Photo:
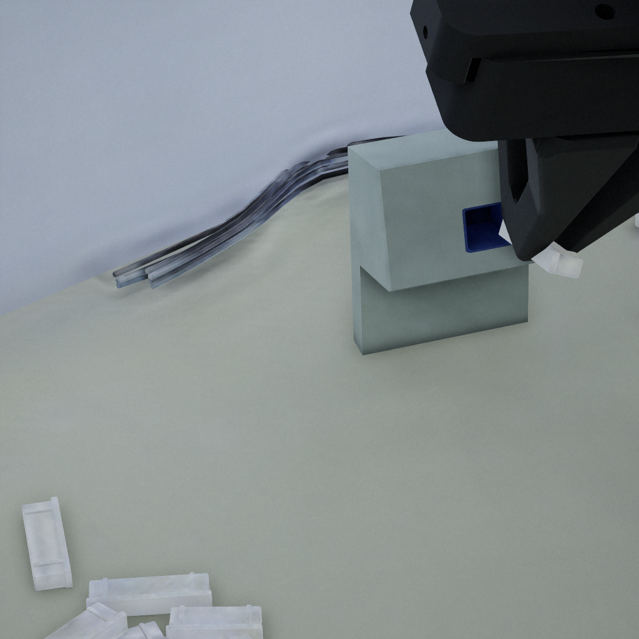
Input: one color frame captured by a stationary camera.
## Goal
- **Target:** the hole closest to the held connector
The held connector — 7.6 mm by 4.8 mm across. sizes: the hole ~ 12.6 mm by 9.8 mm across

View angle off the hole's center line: 25 deg

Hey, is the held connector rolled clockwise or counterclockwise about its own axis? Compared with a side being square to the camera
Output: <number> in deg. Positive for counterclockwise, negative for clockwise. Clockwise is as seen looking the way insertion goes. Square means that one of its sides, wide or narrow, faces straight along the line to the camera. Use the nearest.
22
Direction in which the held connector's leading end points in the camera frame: [-0.28, -0.30, 0.91]

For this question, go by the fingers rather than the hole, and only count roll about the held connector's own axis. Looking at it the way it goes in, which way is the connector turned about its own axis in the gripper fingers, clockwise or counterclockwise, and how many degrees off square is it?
16° clockwise

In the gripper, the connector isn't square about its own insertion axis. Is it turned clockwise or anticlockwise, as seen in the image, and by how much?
clockwise, 16°

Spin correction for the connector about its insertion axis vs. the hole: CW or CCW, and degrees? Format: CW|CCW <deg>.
CCW 22

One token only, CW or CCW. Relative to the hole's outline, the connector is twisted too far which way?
CW
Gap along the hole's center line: 7.1 mm
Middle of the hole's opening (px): (492,226)
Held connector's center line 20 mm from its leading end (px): (548,252)

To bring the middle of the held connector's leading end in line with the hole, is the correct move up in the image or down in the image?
Down
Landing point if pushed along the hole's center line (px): (504,220)
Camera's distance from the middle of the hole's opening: 57.4 cm
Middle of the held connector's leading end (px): (515,228)
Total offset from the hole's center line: 3.2 mm
